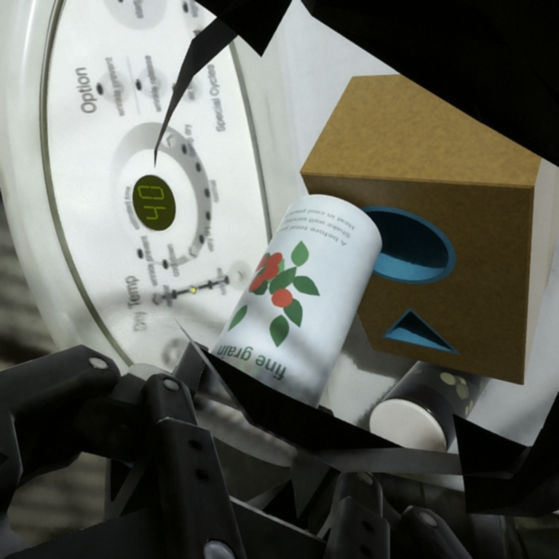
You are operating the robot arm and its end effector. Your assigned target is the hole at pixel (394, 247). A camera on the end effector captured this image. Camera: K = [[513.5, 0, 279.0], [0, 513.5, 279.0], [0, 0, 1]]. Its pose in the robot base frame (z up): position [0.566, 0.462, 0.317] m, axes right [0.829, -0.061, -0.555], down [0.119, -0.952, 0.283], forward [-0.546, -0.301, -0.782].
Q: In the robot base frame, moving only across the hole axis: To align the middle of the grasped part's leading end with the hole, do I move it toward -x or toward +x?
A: +x
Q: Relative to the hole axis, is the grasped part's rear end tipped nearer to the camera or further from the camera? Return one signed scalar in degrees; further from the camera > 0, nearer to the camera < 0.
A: 0
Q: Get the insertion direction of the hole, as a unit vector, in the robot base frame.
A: [0.00, 0.60, -0.80]
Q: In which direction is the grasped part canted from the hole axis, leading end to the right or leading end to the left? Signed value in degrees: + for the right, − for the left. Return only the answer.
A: 0
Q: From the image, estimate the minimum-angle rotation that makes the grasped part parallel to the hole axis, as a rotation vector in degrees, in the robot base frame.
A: [1, 0, 0]
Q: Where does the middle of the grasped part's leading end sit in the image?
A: (335, 228)
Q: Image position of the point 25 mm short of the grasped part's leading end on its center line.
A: (311, 276)
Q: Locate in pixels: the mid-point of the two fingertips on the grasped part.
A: (251, 394)
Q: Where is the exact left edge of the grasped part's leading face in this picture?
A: (289, 208)
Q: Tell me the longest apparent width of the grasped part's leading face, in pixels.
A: 99 px
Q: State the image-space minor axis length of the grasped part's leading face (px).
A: 57 px
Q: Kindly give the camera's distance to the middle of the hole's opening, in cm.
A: 21.2 cm
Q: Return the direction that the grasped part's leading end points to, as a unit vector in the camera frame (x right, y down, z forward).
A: [0.41, -0.79, 0.45]
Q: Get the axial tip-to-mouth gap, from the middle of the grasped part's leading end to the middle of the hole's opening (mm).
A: 1.9 mm
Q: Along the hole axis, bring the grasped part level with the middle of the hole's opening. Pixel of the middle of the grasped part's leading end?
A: (336, 224)
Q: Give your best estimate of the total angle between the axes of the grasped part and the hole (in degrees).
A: 1°
